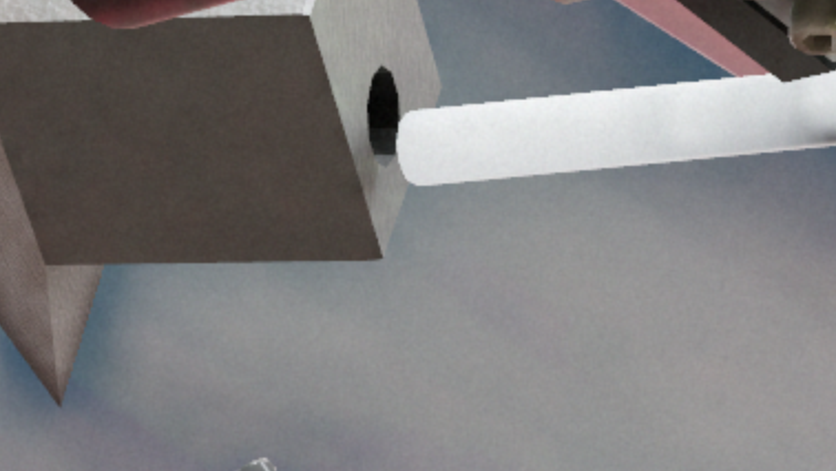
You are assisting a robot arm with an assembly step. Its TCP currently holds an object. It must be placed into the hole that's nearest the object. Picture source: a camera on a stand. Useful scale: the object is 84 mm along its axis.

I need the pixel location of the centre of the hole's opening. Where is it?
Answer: (383, 116)
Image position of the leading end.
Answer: (406, 149)
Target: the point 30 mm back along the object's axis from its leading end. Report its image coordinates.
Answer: (733, 116)
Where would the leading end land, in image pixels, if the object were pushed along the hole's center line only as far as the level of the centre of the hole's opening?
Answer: (366, 150)
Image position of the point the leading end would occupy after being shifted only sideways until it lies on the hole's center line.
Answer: (423, 115)
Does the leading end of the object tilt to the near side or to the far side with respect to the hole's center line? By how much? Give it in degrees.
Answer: far side, 2°
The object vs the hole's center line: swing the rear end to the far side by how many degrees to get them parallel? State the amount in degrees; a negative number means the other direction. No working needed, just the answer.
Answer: 2
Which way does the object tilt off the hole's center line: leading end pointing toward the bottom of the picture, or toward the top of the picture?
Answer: down
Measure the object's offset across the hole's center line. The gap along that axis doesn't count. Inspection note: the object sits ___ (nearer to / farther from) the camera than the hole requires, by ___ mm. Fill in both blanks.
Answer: Nearer to, 4.8 mm
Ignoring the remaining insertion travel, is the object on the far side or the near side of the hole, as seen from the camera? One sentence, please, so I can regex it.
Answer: It is on the near side.
